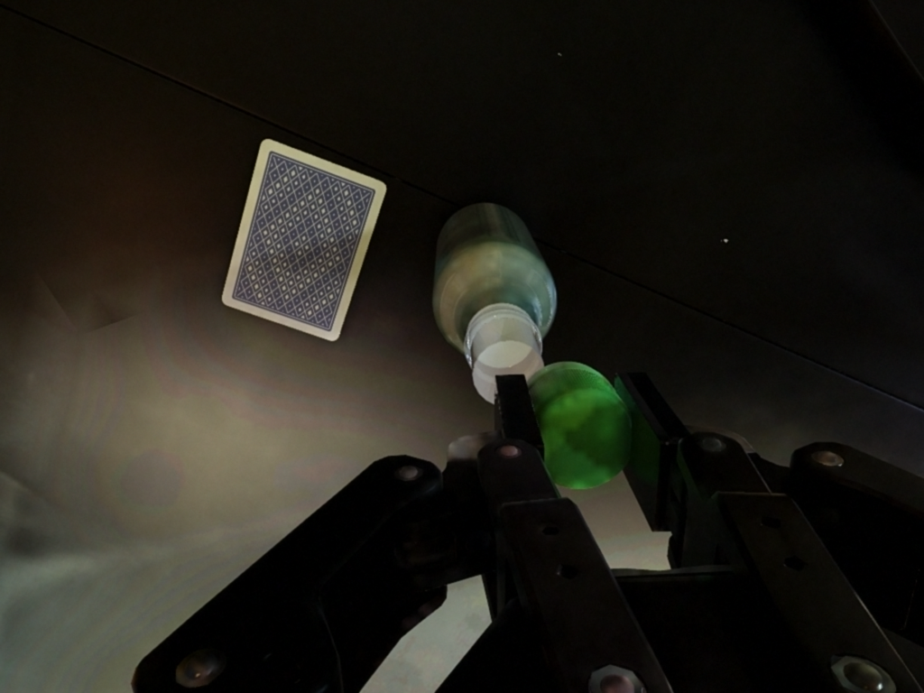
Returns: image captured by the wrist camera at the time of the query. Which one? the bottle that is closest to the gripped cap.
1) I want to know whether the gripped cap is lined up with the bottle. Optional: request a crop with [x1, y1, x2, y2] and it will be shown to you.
[450, 250, 730, 530]
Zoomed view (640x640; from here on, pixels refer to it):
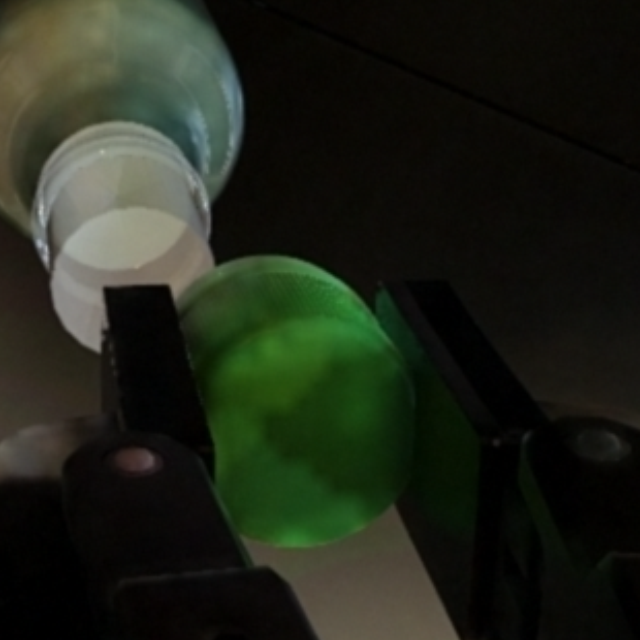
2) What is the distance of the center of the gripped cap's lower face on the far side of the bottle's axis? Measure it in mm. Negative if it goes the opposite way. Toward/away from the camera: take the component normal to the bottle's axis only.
3.8
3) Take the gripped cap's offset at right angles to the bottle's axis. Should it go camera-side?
Yes.
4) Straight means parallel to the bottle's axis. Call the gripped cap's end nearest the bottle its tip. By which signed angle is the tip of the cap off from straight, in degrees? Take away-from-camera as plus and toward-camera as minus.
+7°
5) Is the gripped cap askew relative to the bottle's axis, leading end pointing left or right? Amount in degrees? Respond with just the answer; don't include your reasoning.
Left, 3°
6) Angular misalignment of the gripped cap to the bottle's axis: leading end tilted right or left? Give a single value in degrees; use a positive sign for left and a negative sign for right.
3
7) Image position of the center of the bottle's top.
(133, 284)
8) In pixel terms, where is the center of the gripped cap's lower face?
(262, 360)
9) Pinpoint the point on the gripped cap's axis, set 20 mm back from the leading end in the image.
(296, 426)
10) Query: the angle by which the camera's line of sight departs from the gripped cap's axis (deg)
22°
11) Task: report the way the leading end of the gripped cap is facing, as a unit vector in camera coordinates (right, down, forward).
[-0.02, -0.24, 0.97]
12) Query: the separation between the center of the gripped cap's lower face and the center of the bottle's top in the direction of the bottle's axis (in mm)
21.0 mm
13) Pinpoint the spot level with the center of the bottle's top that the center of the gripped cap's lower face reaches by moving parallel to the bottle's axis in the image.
(236, 286)
